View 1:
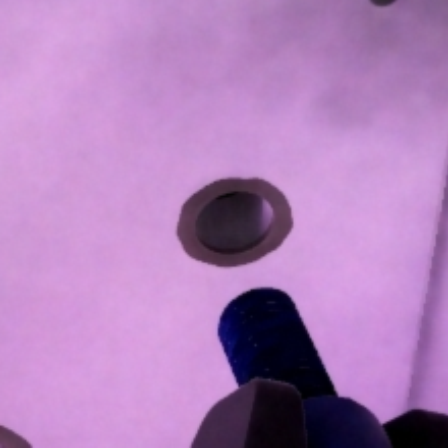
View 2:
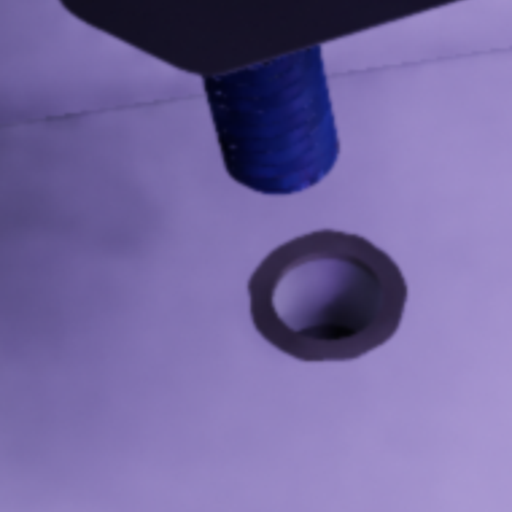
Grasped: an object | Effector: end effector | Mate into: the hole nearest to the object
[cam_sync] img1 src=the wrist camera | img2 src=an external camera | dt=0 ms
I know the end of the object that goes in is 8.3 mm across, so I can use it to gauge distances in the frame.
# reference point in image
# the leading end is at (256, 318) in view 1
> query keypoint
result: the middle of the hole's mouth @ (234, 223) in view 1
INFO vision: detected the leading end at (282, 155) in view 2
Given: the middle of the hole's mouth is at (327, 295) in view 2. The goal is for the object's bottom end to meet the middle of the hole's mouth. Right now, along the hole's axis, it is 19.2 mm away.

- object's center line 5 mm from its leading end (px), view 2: (270, 107)
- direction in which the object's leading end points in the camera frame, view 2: [0.19, 0.56, 0.81]
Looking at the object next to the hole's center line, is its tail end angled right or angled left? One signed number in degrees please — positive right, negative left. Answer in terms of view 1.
4
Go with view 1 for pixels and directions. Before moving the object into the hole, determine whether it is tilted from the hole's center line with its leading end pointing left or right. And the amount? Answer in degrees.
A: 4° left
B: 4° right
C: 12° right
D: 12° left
A
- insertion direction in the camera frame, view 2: [0.05, 0.56, 0.83]
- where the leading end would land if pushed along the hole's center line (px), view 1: (222, 198)
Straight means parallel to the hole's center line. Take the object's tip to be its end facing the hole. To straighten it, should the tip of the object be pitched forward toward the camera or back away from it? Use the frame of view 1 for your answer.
The tip should be pitched forward toward the camera.
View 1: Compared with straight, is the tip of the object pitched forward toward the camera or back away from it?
The tip is pitched back away from the camera.
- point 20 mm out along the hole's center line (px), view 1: (270, 349)
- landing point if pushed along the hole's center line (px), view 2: (286, 317)
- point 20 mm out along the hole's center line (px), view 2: (328, 124)
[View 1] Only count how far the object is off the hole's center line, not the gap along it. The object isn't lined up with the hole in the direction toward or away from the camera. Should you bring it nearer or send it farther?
Farther
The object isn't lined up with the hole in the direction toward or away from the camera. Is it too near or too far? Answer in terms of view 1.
Too near
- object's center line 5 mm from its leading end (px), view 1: (268, 348)
